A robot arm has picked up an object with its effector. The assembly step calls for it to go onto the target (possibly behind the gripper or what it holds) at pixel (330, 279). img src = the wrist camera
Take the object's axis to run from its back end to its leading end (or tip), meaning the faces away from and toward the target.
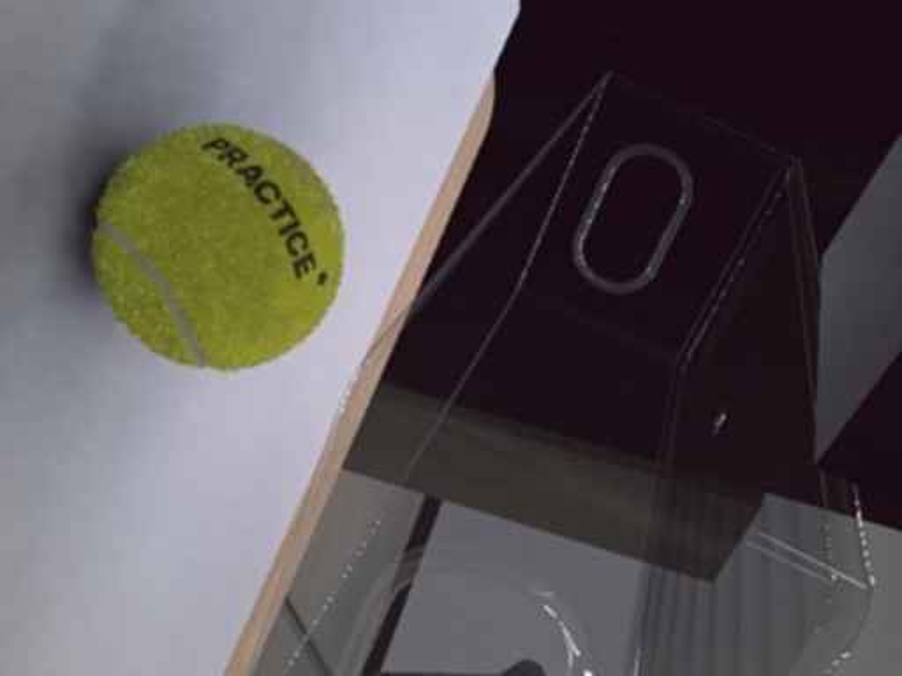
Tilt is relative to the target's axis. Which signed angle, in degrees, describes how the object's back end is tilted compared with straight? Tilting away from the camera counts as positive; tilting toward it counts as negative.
+6°
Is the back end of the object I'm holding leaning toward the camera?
No.
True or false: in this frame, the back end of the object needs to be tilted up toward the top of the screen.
True
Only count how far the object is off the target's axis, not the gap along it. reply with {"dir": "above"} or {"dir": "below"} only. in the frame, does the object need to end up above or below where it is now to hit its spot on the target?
{"dir": "below"}
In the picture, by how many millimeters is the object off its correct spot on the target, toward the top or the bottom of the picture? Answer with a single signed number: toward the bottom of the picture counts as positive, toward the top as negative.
-1.5 mm
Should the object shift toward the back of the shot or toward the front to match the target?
Toward the front
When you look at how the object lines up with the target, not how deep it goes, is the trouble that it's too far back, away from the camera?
Yes
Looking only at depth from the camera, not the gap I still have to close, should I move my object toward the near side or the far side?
Toward the near side.
